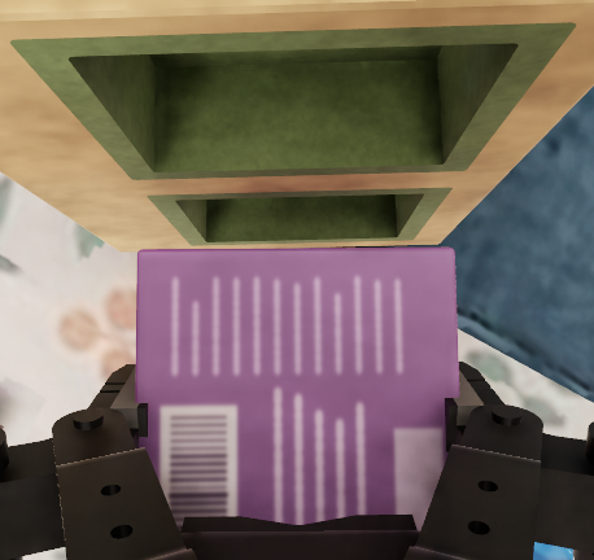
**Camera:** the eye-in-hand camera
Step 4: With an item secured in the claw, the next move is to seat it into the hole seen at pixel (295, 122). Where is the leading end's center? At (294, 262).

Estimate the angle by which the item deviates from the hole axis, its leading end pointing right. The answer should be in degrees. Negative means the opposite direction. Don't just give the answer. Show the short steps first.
Leading end at (294, 262)
50 mm back along its center line: (296, 484)
If it were straight, that would be at (299, 487)
The difference has a component of 2.6 px left
At about 4.53 px/mm, that's 2.6 / 4.53 = 0.6 mm
Its rear end leans asin(0.6 / 50) = 1° that way, so its leading end points right
Answer: 1
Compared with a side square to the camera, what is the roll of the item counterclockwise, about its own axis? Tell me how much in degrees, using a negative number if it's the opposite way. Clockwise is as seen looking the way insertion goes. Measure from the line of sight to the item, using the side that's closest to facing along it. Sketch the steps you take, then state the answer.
Across its leading end, its midline runs from (160, 263) to (426, 261)
Square to the camera, that would run from (161, 263) to (427, 261)
So it's rolled about 1° clockwise
Answer: -1
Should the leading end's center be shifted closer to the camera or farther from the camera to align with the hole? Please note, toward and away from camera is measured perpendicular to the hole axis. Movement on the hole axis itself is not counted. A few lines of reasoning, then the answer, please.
Leading end at (294, 262), hole at (295, 122)
Gap along the axis ≈ 18.1 mm
Pushed straight in, it lands at (292, 186)
Its miss has a component of 62.9 px farther from the camera
Scale that way ≈ 1.68 px/mm
Offset = 62.9 / 1.68 = 37.4 mm
Answer: closer
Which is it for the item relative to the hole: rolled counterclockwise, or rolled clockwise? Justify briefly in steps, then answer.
Across its leading end, its midline runs from (160, 263) to (426, 261)
Matched to the hole, that would run from (161, 264) to (427, 260)
So it's rolled about 2° clockwise
Answer: clockwise
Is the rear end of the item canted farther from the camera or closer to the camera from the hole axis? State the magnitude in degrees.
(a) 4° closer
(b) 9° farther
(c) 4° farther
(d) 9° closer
c
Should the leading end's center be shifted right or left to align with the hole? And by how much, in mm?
right, 0.9 mm
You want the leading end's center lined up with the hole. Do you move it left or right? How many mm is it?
right, 0.9 mm
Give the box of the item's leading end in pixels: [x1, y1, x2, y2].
[136, 246, 455, 273]
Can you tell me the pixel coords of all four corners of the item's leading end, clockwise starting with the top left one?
(136, 248), (455, 246), (405, 272), (177, 273)
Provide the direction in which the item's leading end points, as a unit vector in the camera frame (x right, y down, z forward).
[-0.01, -1.00, 0.09]
